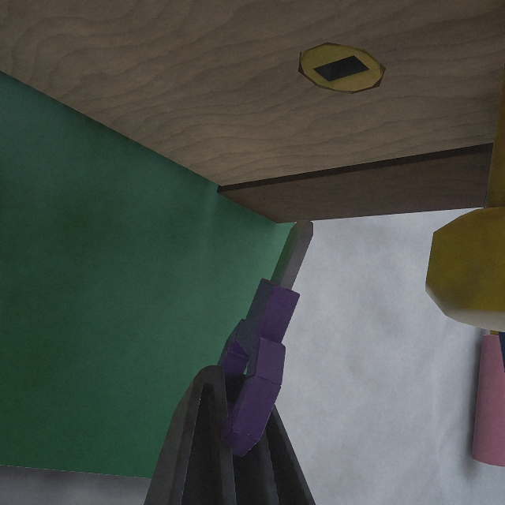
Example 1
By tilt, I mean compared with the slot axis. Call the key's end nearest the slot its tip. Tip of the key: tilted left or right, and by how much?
Right by 9°

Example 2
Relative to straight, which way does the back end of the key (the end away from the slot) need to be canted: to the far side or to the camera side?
Camera side

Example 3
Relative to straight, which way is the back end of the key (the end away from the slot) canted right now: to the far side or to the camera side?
Far side

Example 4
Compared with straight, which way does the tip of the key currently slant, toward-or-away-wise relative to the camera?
Toward the camera

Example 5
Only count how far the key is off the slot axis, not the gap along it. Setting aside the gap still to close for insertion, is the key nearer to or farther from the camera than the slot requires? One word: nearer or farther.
farther
